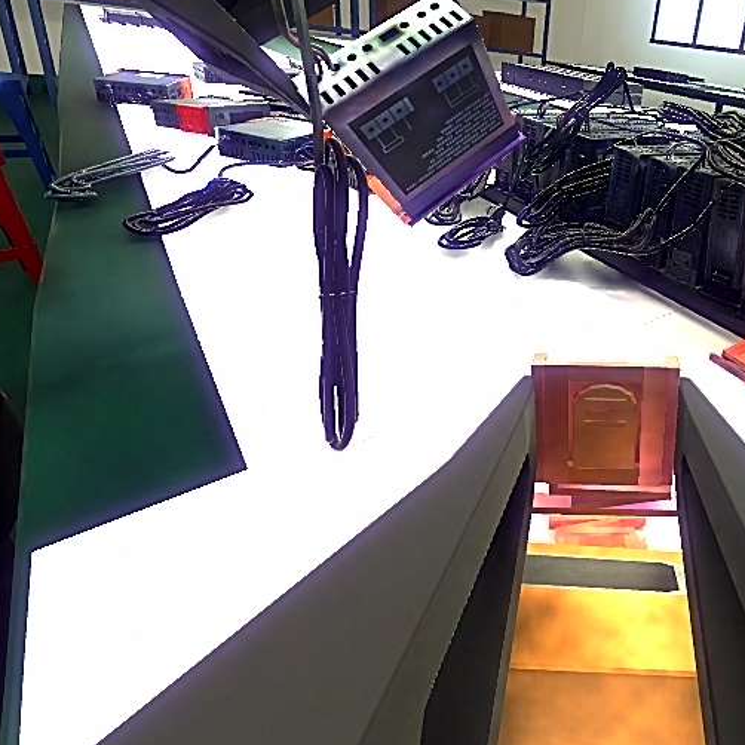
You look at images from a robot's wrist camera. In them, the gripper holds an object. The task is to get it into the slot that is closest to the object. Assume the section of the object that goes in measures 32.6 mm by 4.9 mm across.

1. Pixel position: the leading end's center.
(602, 508)
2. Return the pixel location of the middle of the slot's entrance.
(593, 572)
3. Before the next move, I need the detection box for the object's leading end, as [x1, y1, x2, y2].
[525, 499, 679, 517]
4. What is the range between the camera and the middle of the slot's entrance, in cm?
13.3 cm
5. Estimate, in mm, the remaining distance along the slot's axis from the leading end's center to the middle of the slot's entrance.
15 mm
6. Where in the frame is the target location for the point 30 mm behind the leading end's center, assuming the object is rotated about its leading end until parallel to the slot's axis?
(617, 372)
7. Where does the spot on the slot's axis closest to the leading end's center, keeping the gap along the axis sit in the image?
(600, 507)
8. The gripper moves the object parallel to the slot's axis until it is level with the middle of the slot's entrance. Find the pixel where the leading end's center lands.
(595, 573)
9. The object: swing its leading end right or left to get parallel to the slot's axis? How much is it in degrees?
left, 4 deg
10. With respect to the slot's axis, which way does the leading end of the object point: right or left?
right
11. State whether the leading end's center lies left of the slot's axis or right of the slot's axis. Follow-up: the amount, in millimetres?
0 mm
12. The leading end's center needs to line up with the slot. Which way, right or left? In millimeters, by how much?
0 mm
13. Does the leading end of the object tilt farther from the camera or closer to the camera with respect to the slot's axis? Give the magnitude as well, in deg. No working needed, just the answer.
farther, 14 deg
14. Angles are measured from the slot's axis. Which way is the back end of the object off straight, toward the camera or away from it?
Toward the camera, by 14°.
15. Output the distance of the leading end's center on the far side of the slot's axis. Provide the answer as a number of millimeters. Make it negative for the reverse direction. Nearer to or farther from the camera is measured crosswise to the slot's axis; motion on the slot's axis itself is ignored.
0
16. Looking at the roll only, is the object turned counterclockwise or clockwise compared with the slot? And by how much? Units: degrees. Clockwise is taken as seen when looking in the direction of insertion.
clockwise, 2 deg
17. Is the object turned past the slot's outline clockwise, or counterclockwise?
clockwise
